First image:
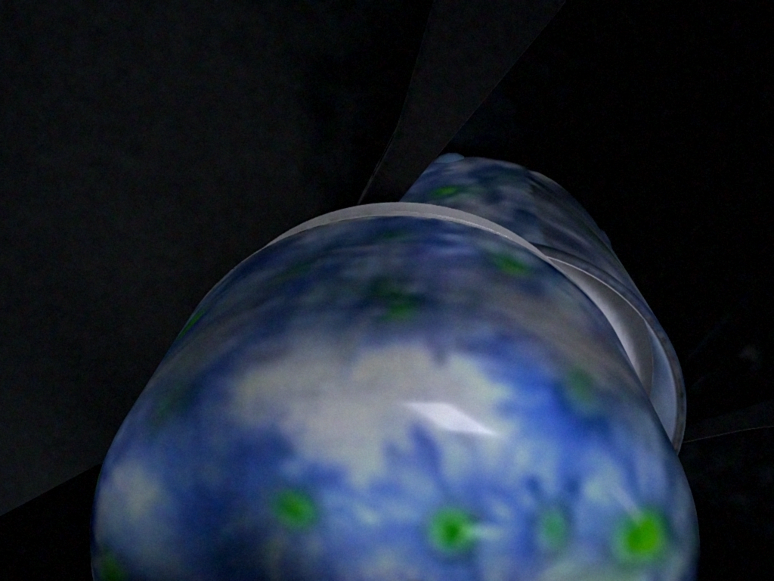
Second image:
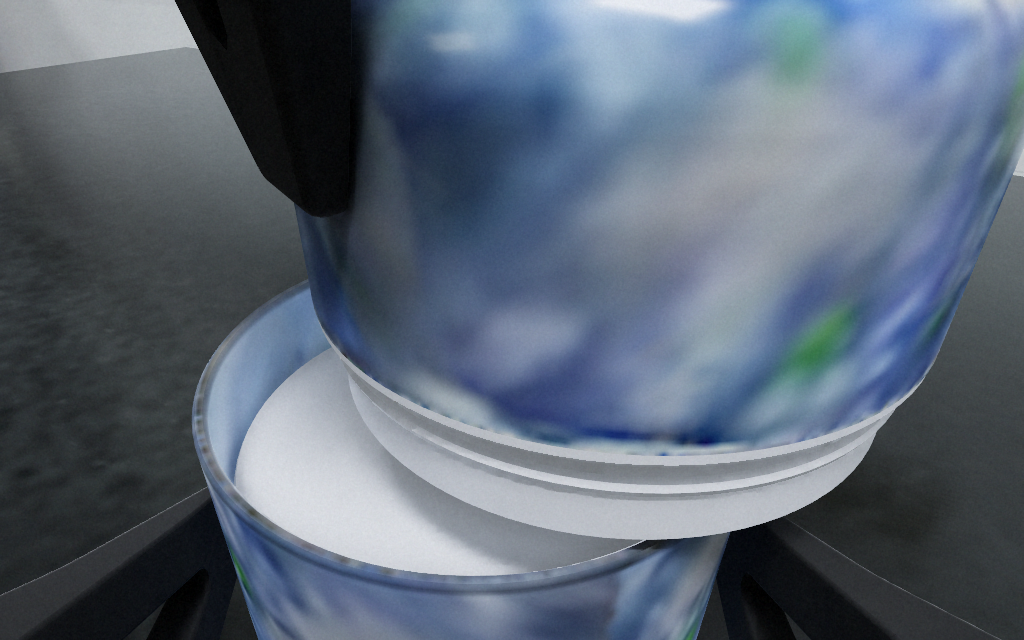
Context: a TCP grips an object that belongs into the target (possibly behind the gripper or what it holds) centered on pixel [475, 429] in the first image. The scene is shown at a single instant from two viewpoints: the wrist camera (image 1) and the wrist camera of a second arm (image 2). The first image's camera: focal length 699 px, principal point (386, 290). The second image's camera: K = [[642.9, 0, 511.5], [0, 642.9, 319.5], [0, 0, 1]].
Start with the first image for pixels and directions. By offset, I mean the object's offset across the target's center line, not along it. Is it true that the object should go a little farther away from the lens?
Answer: Yes

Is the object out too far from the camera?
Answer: No

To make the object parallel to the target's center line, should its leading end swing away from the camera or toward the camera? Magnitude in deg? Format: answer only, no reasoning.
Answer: 0.7 deg away

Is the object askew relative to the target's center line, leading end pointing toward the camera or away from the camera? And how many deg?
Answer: 0.7 deg toward

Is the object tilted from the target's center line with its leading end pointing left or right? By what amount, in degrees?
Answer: 1.1 deg left
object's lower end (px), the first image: (400, 389)
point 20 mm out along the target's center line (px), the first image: (480, 493)
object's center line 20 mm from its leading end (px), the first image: (396, 451)
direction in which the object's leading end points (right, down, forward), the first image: [0.05, -0.44, 0.90]
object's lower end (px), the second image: (602, 340)
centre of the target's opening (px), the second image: (482, 355)
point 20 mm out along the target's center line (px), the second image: (482, 244)
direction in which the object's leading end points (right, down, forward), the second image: [0.00, 0.85, 0.52]
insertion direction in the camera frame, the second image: [-0.02, 0.85, 0.52]
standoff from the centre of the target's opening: 2.5 mm
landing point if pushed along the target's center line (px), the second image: (601, 353)
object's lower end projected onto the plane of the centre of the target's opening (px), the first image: (400, 382)
